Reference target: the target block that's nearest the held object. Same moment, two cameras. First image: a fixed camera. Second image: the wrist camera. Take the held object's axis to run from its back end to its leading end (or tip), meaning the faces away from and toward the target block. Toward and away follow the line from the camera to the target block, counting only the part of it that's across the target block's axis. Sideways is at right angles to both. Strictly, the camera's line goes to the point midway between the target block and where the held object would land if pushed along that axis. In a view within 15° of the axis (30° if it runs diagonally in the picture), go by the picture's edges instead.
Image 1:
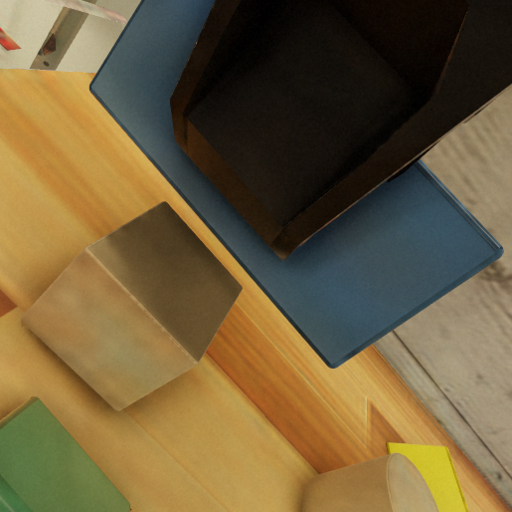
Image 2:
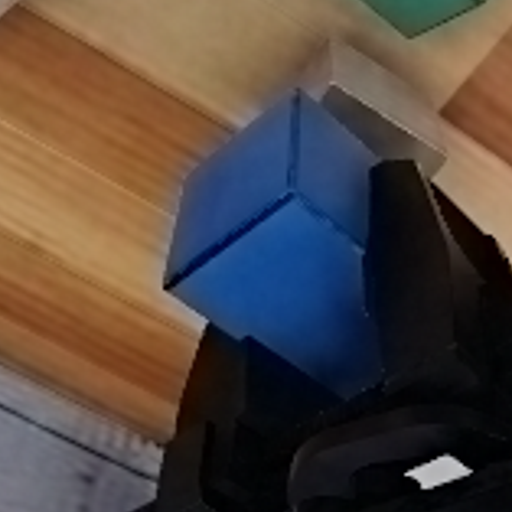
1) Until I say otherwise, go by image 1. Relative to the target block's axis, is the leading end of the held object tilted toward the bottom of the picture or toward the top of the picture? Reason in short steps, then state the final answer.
Leading end at (236, 217)
10 mm back along its center line: (272, 180)
If it were straight, that would be at (274, 185)
The difference has a component of 5.5 px toward the top of the picture
At about 5.55 px/mm, that's 5.5 / 5.55 = 1.0 mm
Its back end leans asin(1.0 / 10) = 6° that way, so its leading end points toward the bottom of the picture
=> down

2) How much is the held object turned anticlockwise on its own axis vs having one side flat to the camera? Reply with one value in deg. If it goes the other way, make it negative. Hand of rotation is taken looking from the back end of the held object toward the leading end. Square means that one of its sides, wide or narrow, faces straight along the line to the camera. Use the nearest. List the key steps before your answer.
Across its leading end, its midline runs from (138, 105) to (341, 337)
Square to the camera, that would run from (119, 101) to (342, 322)
So it's rolled about 12° clockwise
=> -12

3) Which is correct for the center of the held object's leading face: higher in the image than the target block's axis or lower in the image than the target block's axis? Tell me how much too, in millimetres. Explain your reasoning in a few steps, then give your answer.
Leading end at (236, 217), target block at (180, 271)
Gap along the axis ≈ 18.0 mm
Pushed straight on, it lands at (179, 264)
Its miss has a component of 5.3 px toward the top of the picture
Scale that way ≈ 4.65 px/mm
Offset = 5.3 / 4.65 = 1.1 mm
=> 1.1 mm higher

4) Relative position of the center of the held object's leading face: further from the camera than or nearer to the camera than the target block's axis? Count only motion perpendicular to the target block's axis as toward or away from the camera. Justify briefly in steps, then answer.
Image 1: leading end at (236, 217), target block at (180, 271)
Image 2: leading end at (353, 228), target block at (350, 174)
Let g be the gap along the axis, d the offset away from image 1's camera, and s the offset downward in image 1
s ≈ -1.1 mm
In image 1 it looks 14.8 mm out along the axis: 0.78 g + 0.62 d + 0.01 s = 14.8
In image 2 it looks 0.1 mm across the axis (right is positive): -0.66 d - 0.75 s = 0.1
Solving: g = 18.1 mm, d = 1.1 mm
=> further

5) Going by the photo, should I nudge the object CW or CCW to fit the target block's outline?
Nudge it 13° CCW.

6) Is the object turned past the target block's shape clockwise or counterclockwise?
clockwise

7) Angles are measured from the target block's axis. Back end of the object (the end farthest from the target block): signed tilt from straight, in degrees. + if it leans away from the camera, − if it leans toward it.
7°

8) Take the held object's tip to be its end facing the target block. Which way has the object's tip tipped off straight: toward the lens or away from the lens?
Toward the lens, by 7°.
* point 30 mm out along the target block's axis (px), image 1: (285, 185)
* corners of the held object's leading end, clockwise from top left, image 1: (83, 87), (176, 118), (348, 312), (330, 374)
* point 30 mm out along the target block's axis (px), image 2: (354, 257)
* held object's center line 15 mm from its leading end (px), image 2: (355, 285)
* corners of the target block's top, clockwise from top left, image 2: (330, 79), (453, 158), (367, 258), (249, 190)
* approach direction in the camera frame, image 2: [0.05, -0.58, 0.81]
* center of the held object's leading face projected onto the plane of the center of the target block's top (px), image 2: (351, 181)
